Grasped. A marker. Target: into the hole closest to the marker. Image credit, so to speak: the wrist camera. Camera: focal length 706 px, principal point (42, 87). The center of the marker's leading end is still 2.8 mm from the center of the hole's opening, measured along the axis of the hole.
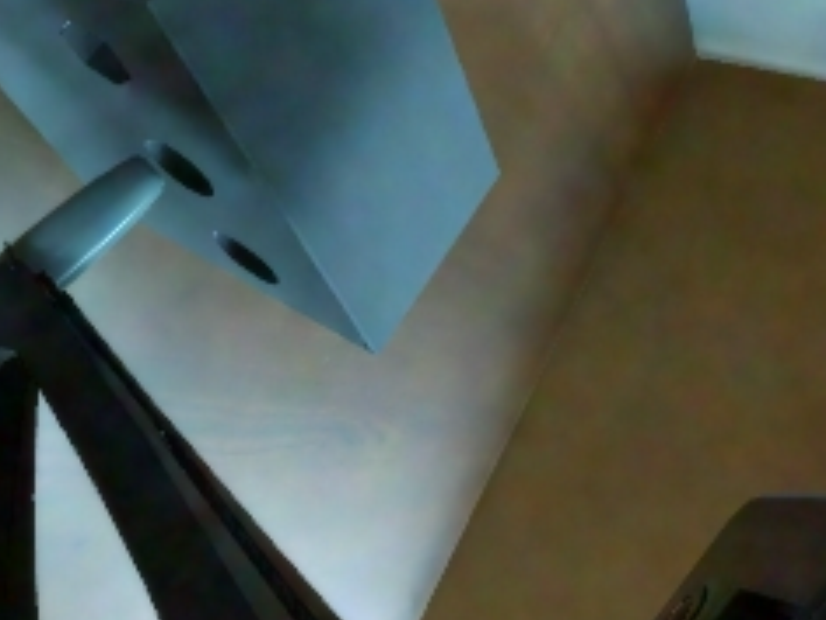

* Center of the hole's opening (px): (178, 168)
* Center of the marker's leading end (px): (153, 167)
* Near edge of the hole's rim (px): (187, 159)
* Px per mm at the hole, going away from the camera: 1.6
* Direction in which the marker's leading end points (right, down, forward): [0.75, -0.66, -0.03]
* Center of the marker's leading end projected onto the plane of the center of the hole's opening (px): (163, 155)
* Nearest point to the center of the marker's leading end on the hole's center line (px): (169, 180)
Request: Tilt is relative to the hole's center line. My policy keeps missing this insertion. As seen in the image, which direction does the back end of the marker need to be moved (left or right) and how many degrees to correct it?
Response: Right, 9 degrees
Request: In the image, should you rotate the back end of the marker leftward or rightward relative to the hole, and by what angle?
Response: Rightward, 9°
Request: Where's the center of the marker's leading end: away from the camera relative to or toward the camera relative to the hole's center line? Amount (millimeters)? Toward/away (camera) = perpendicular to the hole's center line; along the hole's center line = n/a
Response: Unclear from this view: somewhere between 7 mm toward and 3 mm away. A closer look or another angle would help.
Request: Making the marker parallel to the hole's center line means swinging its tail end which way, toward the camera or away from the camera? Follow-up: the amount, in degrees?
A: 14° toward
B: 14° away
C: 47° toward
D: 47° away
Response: A
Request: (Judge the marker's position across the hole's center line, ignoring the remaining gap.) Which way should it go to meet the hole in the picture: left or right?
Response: Right
